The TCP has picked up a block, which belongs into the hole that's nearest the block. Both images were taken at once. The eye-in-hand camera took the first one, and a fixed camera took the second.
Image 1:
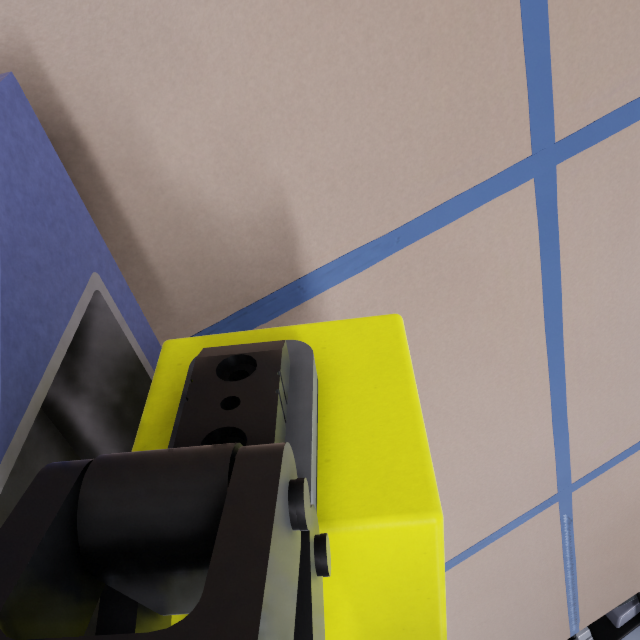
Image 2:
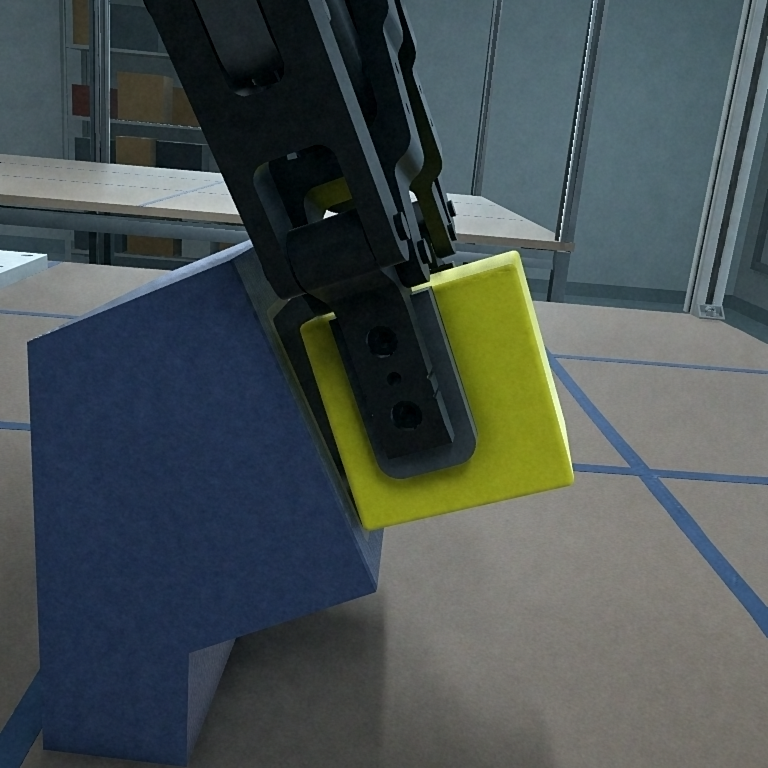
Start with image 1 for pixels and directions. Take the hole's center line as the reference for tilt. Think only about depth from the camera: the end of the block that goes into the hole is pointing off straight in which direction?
Toward the camera

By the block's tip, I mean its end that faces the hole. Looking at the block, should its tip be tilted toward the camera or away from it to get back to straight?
away

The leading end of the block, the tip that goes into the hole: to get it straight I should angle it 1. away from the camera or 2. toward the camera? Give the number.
1

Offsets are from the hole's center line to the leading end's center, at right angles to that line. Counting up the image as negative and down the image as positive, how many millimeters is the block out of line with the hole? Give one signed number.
+4.3 mm

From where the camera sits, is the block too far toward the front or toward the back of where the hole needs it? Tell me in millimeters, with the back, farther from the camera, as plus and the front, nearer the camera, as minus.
+9.9 mm

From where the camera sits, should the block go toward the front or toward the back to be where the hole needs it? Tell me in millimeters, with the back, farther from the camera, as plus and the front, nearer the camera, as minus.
-9.9 mm

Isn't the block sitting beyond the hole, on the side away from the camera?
Yes
